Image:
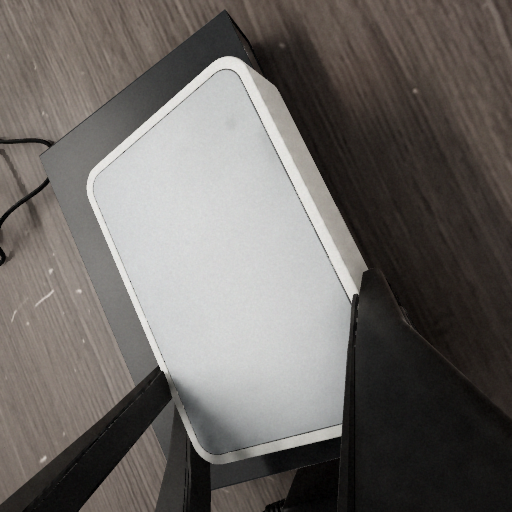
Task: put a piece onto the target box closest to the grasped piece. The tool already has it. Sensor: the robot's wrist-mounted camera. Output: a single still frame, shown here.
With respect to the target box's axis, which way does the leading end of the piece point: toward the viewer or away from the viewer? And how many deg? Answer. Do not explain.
7° toward
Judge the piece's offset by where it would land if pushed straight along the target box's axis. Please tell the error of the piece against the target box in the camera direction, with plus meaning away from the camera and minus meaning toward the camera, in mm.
-22.9 mm
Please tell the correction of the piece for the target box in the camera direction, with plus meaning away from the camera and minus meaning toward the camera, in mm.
+22.9 mm
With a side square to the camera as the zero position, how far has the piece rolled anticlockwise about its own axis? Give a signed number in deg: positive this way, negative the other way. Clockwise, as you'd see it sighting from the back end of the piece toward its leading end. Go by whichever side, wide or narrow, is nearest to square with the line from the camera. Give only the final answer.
11
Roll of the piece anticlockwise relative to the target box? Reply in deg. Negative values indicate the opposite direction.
1
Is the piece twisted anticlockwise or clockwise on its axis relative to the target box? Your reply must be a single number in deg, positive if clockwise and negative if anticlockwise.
-1
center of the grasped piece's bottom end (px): [251, 265]
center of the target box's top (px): [201, 271]
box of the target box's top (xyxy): [36, 6, 432, 500]
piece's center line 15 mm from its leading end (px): [229, 271]
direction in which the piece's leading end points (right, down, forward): [0.44, -0.10, 0.89]
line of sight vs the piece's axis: 28°
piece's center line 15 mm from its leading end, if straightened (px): [234, 270]
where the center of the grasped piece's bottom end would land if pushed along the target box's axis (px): [258, 263]
